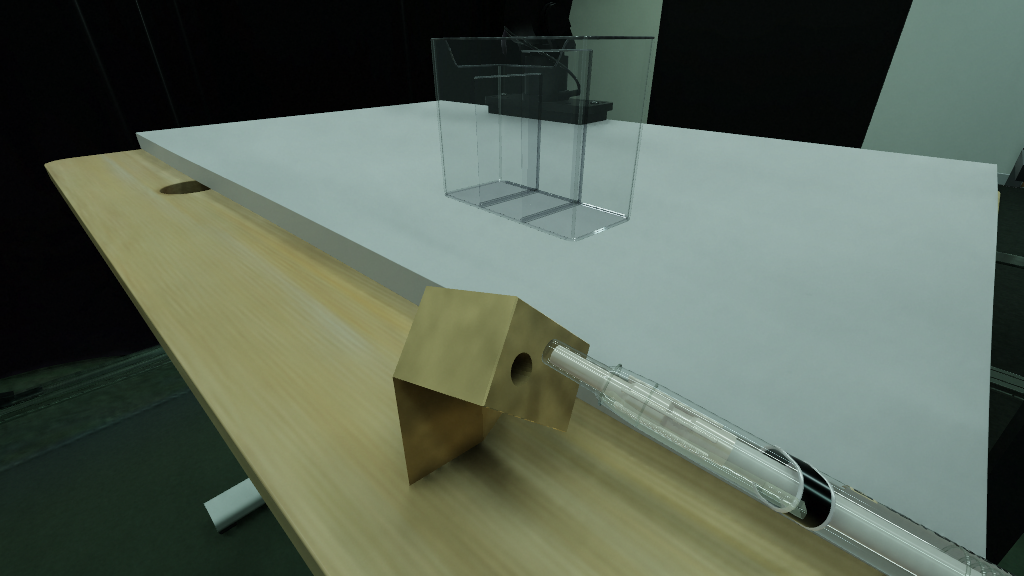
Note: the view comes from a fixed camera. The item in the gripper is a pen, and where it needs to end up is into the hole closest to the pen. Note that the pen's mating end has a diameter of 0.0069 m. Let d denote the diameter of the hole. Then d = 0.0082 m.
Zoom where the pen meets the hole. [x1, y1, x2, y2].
[470, 260, 670, 460]
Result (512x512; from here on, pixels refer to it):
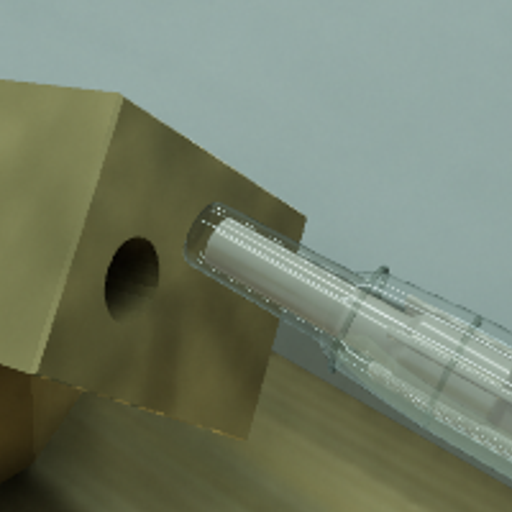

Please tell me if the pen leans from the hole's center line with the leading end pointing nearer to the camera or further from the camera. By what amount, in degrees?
nearer, 18 deg

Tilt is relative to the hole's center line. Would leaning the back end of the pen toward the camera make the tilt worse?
No

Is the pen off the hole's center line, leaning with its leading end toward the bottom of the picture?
no

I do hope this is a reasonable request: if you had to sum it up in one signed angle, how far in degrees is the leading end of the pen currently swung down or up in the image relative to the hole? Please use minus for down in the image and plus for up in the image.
+17°

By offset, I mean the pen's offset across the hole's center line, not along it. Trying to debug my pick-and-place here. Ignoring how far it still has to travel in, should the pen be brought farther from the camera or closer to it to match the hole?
Closer

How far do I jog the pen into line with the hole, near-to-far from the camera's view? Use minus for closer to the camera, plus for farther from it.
-5 mm
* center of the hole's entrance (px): (132, 280)
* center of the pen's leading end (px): (198, 229)
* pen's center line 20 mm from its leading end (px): (388, 336)
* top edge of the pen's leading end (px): (214, 198)
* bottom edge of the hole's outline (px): (123, 324)
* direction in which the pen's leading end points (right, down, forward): [-0.82, -0.42, 0.39]
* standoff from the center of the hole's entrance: 3 mm
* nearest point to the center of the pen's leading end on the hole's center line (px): (156, 286)
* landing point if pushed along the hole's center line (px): (174, 224)
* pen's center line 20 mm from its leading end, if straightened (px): (391, 267)
